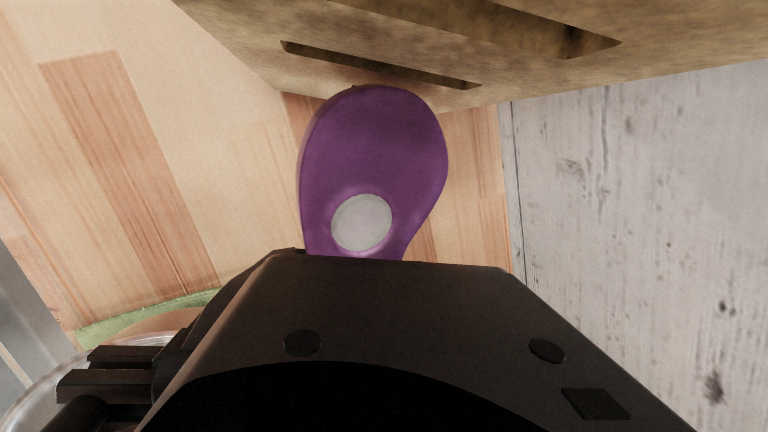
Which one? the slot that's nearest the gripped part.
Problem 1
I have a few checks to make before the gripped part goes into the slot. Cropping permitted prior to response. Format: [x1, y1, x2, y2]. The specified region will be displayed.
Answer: [100, 0, 490, 390]
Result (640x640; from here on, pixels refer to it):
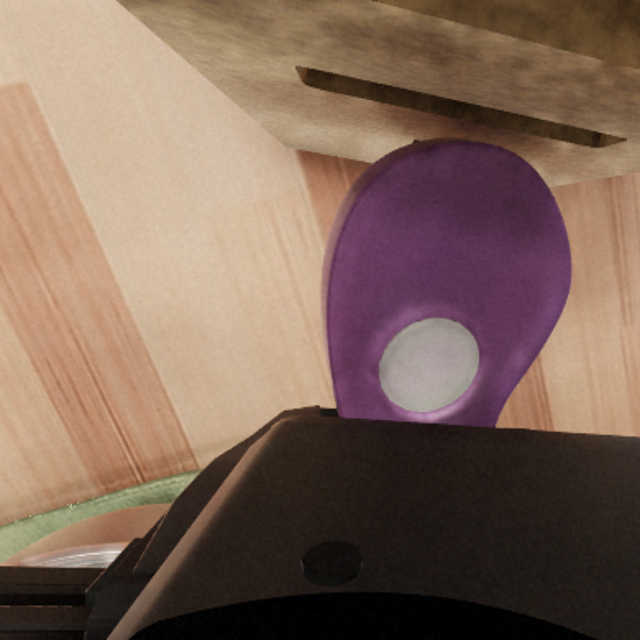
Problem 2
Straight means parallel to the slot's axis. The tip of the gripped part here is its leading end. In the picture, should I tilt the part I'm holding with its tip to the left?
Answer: No
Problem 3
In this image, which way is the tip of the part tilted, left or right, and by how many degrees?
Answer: Left, 3 degrees
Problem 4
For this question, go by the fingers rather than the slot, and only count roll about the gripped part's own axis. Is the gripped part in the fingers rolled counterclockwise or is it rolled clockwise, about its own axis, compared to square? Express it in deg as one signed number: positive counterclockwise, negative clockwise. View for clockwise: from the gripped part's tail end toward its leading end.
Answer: -17
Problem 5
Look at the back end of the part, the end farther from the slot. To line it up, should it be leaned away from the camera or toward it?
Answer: Toward it
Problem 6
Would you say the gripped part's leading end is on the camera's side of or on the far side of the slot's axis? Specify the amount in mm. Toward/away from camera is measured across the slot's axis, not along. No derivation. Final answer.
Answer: far side, 7 mm
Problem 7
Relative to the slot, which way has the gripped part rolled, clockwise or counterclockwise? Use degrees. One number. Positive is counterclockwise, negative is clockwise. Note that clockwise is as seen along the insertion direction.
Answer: -12
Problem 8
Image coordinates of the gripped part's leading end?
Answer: [466, 138]
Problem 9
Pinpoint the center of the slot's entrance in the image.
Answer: [467, 112]
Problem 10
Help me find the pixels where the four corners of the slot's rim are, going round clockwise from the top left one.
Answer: [293, 63], [631, 139], [598, 149], [303, 86]
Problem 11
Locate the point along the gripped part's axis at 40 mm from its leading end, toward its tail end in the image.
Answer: [443, 374]
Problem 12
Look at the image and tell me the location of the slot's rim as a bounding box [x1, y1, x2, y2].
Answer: [293, 63, 631, 149]
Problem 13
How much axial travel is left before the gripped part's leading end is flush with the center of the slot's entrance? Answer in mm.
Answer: 2 mm
